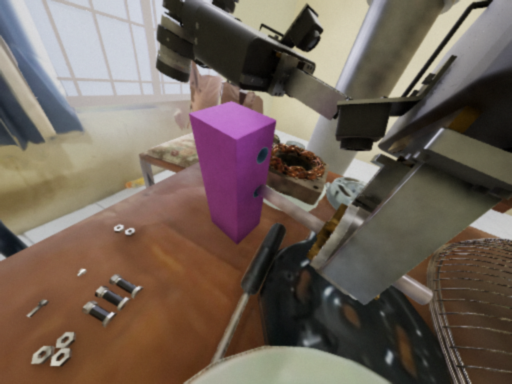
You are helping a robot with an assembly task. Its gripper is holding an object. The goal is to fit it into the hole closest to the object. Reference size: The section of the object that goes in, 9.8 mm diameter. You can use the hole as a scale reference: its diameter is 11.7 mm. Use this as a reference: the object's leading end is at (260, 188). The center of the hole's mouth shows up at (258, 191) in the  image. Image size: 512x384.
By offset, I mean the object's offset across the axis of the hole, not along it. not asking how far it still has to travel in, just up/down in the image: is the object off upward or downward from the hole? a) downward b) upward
b
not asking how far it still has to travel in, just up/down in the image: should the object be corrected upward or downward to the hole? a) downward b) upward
a
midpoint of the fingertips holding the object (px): (342, 255)
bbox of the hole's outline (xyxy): [253, 185, 262, 197]
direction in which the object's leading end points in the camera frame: [-0.76, -0.51, 0.41]
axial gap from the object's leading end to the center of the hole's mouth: 0.4 mm
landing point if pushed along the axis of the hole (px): (259, 188)
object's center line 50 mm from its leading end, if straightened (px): (312, 223)
